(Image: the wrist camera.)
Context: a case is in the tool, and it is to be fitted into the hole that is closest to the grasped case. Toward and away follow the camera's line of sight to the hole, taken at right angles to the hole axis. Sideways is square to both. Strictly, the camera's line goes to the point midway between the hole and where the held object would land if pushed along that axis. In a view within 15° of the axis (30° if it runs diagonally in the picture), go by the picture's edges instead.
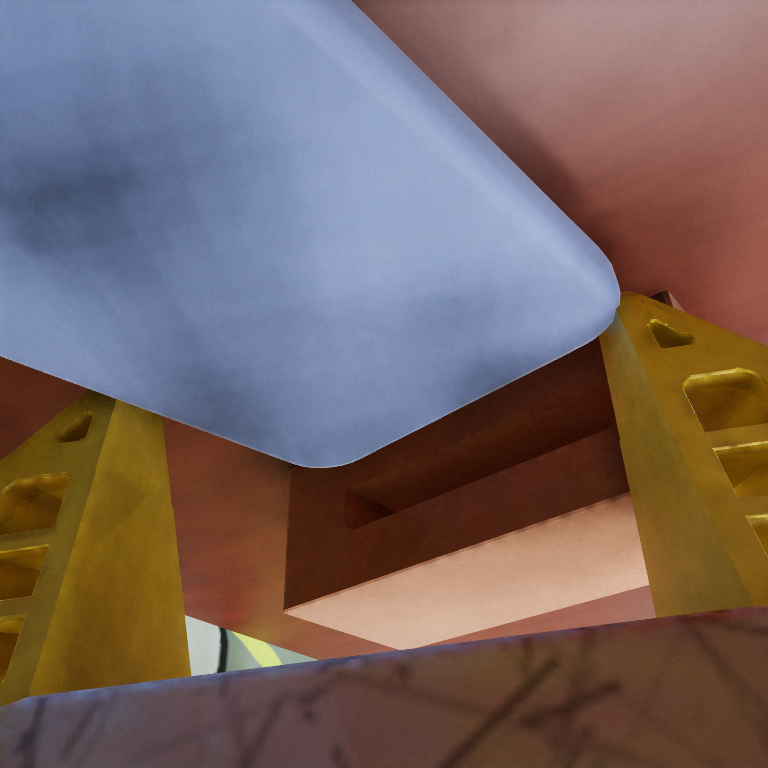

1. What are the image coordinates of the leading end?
[461, 387]

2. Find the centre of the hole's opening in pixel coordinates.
[465, 461]

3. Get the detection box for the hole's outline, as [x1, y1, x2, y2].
[344, 375, 621, 533]

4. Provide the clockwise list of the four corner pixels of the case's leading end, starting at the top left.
[342, 429], [599, 289], [615, 335], [346, 470]

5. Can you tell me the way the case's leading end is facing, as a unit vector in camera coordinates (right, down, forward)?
[0.65, 0.34, 0.68]

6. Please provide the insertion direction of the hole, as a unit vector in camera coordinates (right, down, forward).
[0.65, 0.42, 0.63]

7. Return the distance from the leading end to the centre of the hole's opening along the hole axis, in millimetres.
28.0

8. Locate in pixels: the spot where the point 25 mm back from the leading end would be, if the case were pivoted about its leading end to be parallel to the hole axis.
[375, 326]

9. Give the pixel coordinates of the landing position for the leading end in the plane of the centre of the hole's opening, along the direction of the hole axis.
[538, 442]

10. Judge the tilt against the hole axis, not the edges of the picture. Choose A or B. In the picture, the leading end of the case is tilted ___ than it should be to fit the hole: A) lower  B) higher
B

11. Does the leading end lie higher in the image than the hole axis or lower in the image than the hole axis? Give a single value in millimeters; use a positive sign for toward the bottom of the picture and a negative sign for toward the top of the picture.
-12.3

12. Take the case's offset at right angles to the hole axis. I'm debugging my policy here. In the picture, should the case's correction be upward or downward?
Downward

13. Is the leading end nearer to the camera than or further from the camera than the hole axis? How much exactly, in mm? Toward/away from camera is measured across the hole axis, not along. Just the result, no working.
14.5 mm nearer

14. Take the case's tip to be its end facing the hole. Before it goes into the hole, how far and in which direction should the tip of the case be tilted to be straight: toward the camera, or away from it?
3.4° toward the camera

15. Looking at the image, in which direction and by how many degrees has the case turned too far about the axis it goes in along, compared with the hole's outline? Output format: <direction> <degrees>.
counterclockwise 1.7

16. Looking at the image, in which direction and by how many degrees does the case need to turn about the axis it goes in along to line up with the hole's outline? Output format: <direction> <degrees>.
clockwise 1.7
